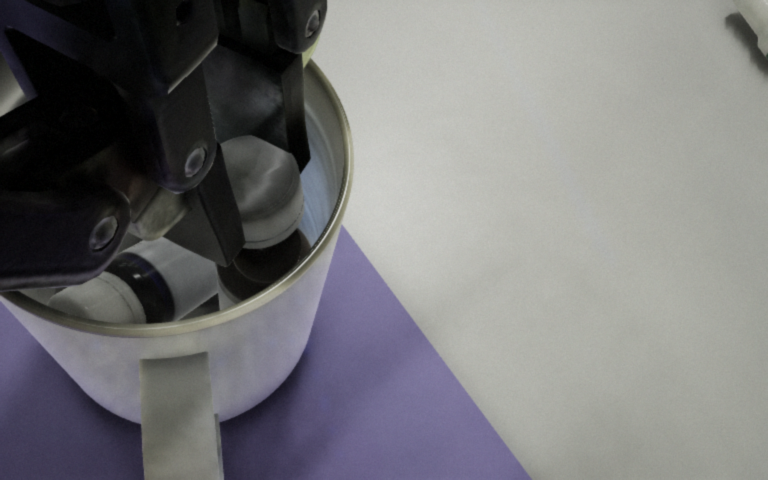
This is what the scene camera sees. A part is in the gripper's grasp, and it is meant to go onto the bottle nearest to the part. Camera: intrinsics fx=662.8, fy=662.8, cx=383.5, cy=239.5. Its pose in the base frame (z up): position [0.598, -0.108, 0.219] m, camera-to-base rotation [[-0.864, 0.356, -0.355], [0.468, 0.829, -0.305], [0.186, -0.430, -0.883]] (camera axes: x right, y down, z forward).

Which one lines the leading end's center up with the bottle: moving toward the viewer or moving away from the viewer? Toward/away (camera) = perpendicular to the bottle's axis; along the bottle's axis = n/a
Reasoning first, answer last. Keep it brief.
Leading end at (257, 207), bottle at (266, 243)
Gap along the axis ≈ 8.3 mm
Pushed straight on, it lands at (256, 223)
Its miss has a component of 19.3 px away from the viewer
Scale that way ≈ 3.82 px/mm
Offset = 19.3 / 3.82 = 5.1 mm
Answer: toward
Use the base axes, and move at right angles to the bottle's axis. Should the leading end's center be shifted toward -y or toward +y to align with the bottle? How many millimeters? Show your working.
Move to the right ≈ 2.6 mm, along [-0.90, 0.45, 0.00]
Move away from the viewer ≈ -5.1 mm, along [-0.45, -0.90, 0.00]
y: 2.6 × 0.45 + -5.1 × -0.9 = 5.8 mm
Answer: +y, 5.8 mm
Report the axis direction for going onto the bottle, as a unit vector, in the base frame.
[0.00, 0.00, -1.00]
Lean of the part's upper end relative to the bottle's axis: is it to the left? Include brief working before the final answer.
Leading end at (257, 207)
10 mm back along its center line: (250, 183)
If it were straight, that would be at (257, 184)
The difference has a component of 7.3 px to the left
At about 4.81 px/mm, that's 7.3 / 4.81 = 1.5 mm
Its upper end leans asin(1.5 / 10) = 9° that way, so its leading end points to the right
Answer: yes
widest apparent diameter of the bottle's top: 70 px
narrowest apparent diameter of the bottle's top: 61 px
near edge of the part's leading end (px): (254, 249)
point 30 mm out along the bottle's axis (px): (271, 177)
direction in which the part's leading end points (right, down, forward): [-0.03, 0.46, 0.89]
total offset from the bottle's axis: 5.7 mm
